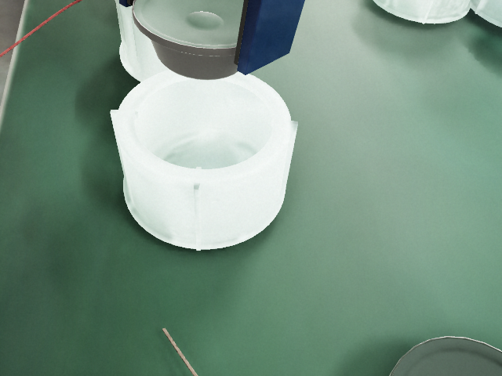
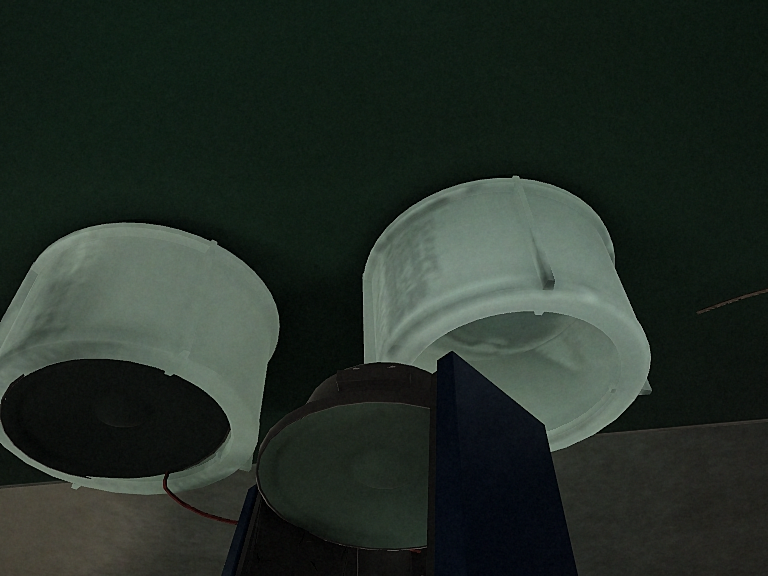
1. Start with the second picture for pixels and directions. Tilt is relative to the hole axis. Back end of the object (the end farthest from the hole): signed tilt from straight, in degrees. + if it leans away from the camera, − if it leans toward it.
-5°

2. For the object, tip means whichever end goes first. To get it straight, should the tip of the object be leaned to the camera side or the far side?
Lean it 5° to the camera side.

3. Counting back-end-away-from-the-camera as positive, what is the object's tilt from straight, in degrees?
-5 degrees

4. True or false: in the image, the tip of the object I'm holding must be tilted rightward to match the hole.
False

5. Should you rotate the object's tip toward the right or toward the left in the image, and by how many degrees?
Toward the left, 3°

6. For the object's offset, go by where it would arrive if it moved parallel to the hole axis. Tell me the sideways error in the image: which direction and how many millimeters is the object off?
Left, 29 mm

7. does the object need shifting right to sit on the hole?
yes
